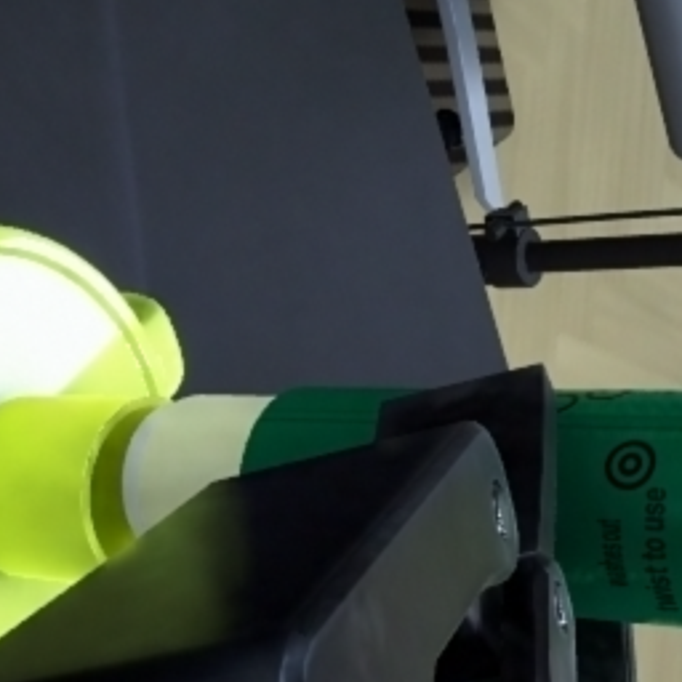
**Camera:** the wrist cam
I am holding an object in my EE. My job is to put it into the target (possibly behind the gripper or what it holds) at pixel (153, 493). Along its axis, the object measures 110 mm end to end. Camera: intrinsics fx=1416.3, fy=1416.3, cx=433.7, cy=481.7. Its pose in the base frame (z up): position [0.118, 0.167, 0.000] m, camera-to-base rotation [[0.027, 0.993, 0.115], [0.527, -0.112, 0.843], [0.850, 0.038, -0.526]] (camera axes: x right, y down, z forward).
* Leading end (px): (174, 480)
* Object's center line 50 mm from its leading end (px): (447, 495)
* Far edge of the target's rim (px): (211, 496)
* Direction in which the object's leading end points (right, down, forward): [-0.85, -0.04, 0.52]
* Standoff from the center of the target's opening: 2.9 mm
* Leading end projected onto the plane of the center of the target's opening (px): (161, 480)
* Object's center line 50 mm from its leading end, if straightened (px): (446, 494)
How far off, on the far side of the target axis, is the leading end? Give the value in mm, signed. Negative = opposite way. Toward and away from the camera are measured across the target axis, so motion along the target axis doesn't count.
1.6
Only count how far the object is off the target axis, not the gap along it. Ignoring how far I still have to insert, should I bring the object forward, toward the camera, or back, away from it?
I should bring it forward.
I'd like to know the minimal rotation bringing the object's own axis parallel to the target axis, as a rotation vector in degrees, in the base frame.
[0, 0, 0]
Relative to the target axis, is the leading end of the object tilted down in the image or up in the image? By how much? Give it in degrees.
0°
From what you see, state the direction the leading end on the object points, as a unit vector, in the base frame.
[0.00, 0.00, -1.00]
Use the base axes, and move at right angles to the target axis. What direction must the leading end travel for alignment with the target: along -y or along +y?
-y
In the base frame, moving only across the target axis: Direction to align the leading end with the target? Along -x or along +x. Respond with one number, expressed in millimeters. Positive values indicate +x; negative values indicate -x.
1.9
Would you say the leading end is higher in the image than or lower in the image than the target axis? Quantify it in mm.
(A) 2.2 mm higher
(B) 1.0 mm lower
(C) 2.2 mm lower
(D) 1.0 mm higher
A
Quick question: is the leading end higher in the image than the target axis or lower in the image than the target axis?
Higher
